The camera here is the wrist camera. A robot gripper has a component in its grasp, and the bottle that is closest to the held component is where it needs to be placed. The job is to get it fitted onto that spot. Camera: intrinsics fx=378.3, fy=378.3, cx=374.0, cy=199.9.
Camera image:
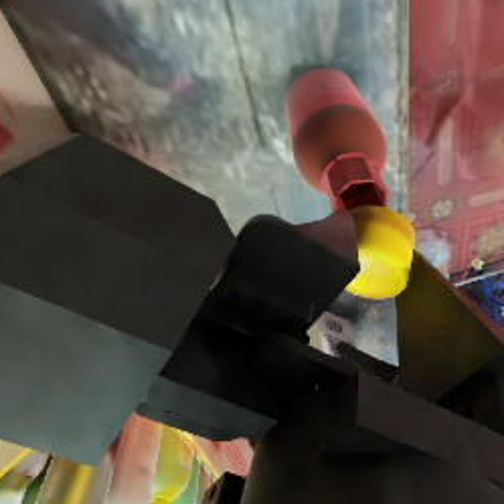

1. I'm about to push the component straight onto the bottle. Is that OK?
No. Swing the component's tail end 28° right and 2° toward the camera, pivoting on its leading end. Shift the component 3 mm left and 3 mm toward the camera. Then guide it straight on.
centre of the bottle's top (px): (361, 203)
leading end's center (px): (377, 228)
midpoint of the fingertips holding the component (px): (377, 235)
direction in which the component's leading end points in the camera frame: [0.20, -0.70, 0.69]
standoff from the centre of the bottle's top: 18 mm
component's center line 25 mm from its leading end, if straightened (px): (393, 267)
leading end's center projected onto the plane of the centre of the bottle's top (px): (368, 206)
